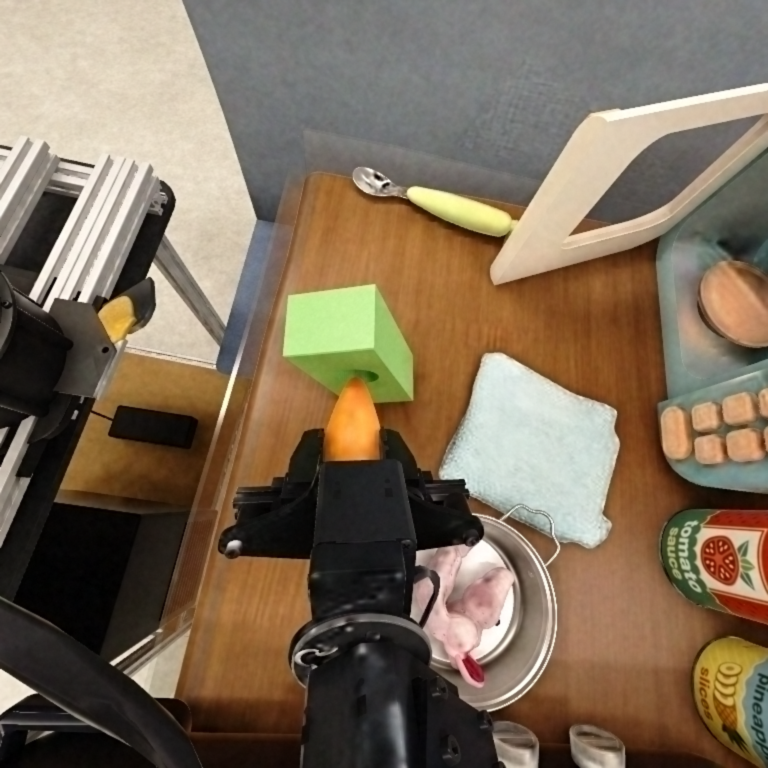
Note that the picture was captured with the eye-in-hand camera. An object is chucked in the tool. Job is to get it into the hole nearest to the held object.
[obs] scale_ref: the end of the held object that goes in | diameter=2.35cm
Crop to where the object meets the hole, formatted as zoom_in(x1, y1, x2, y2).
zoom_in(270, 350, 450, 530)
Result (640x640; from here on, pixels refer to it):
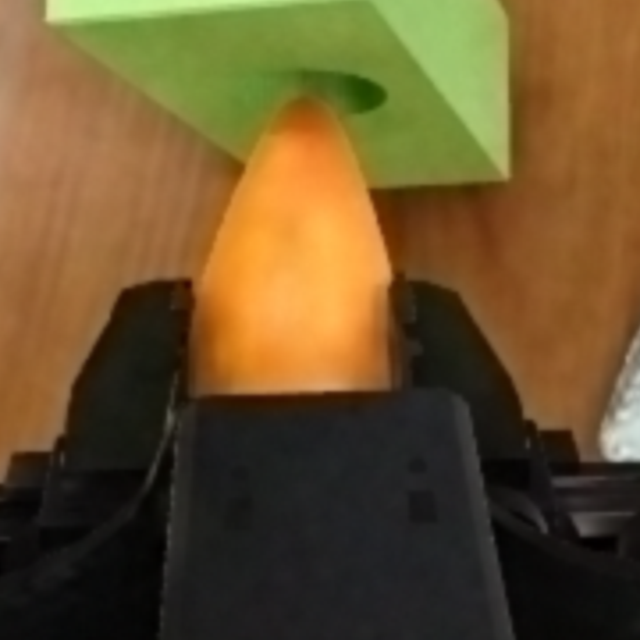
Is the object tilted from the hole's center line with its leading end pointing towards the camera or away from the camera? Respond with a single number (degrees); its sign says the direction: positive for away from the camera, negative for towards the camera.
-1.0
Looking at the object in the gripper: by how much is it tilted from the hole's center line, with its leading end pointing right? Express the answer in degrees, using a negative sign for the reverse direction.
0.6
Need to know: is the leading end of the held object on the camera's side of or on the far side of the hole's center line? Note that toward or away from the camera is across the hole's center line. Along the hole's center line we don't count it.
Camera's side
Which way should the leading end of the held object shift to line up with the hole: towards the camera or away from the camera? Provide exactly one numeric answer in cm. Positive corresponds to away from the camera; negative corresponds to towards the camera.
0.7
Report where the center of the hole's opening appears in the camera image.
(309, 94)
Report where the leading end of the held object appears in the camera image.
(306, 96)
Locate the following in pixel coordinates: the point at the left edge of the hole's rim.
(230, 92)
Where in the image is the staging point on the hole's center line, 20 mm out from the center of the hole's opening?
(305, 217)
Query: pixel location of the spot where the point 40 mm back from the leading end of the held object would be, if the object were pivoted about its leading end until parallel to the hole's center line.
(298, 358)
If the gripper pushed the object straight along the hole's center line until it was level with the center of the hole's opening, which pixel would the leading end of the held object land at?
(307, 79)
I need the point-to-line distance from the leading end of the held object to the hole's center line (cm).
0.7 cm
